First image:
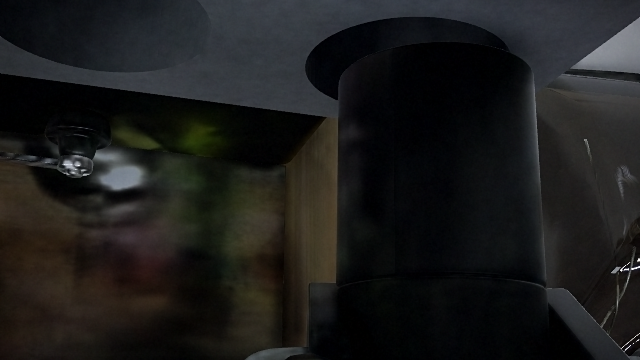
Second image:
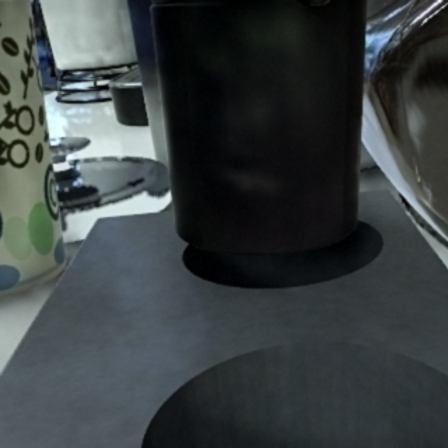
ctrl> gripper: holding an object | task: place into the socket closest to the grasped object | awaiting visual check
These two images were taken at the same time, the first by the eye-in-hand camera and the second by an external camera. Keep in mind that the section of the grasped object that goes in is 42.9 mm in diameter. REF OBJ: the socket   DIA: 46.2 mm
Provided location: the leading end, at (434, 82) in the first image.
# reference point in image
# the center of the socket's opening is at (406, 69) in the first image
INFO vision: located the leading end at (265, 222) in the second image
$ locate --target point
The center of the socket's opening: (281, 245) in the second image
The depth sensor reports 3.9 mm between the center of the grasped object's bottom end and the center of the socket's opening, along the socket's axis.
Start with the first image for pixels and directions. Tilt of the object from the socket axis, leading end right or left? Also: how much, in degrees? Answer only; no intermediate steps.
right, 1°

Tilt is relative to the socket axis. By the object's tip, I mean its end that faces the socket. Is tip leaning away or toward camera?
toward

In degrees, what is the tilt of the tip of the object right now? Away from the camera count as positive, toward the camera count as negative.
-3°

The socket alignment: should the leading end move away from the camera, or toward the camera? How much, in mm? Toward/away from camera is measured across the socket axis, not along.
away, 0.6 mm

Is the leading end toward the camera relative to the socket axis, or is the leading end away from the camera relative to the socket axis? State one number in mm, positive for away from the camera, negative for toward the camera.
-0.6

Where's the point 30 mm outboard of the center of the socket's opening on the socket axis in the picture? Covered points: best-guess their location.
(410, 195)

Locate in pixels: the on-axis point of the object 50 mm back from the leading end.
(439, 307)

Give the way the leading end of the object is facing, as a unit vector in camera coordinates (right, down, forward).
[0.02, -0.96, 0.27]

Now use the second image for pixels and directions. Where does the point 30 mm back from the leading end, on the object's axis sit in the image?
(261, 86)

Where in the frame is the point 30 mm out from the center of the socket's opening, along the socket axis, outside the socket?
(271, 109)

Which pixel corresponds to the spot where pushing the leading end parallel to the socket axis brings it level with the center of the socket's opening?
(267, 238)

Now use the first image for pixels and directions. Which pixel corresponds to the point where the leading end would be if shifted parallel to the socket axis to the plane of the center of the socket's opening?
(433, 66)
